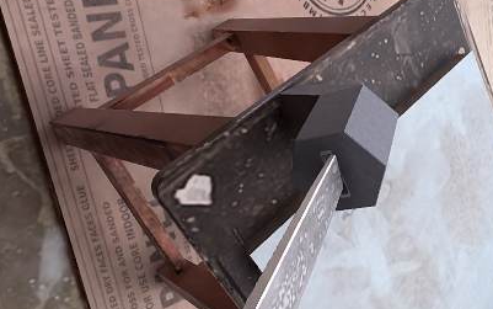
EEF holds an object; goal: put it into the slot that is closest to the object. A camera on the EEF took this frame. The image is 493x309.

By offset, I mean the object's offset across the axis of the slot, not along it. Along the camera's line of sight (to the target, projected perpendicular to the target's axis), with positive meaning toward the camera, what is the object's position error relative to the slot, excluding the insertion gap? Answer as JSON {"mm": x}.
{"mm": 6.4}

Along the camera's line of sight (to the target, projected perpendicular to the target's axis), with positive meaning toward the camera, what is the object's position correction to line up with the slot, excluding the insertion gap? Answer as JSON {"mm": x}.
{"mm": -6.4}

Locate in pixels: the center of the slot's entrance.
(335, 174)

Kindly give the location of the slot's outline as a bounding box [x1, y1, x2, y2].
[321, 153, 349, 195]

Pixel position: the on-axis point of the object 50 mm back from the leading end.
(298, 255)

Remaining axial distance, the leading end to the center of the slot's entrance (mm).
5.2 mm

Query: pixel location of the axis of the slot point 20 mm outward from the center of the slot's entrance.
(325, 202)

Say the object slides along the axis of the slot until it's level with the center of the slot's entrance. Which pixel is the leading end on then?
(339, 165)

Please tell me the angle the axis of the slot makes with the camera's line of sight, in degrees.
40 degrees

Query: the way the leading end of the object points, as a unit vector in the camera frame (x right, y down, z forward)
[0.33, -0.56, 0.76]

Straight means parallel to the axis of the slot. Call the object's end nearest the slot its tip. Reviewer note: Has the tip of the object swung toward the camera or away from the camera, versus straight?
The tip has swung 4° toward the camera.

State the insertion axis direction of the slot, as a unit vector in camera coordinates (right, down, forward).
[0.27, -0.52, 0.81]

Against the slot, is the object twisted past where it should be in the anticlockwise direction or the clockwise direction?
clockwise

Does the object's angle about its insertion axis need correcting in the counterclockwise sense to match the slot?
Yes.

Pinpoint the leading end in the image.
(336, 171)

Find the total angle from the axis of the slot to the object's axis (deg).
5 degrees
